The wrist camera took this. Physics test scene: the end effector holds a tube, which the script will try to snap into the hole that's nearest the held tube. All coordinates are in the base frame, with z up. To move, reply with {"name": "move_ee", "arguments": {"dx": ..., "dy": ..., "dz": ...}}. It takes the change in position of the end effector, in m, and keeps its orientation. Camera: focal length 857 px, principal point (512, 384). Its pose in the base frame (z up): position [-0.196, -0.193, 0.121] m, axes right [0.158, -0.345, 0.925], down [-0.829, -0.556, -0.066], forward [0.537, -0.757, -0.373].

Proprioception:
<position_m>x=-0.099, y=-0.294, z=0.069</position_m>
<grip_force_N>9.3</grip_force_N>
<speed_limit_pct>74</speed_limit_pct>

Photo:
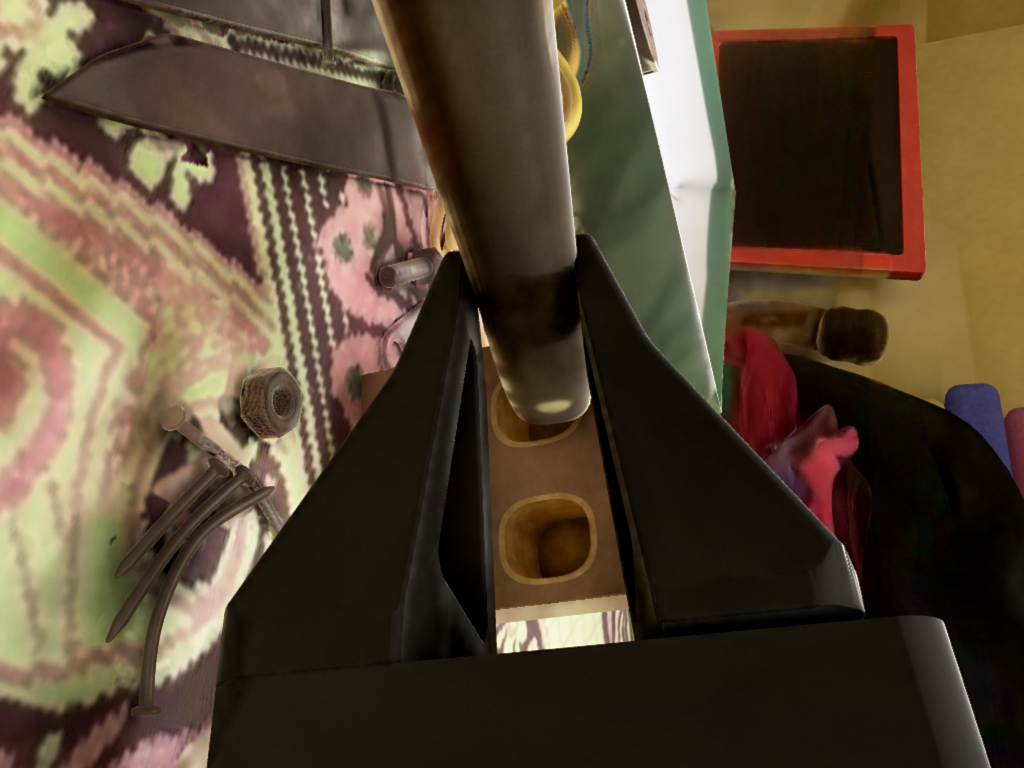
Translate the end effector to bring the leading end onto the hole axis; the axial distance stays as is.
{"name": "move_ee", "arguments": {"dx": -0.001, "dy": 0.000, "dz": -0.005}}
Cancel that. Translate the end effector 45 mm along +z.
{"name": "move_ee", "arguments": {"dx": 0.000, "dy": 0.000, "dz": 0.045}}
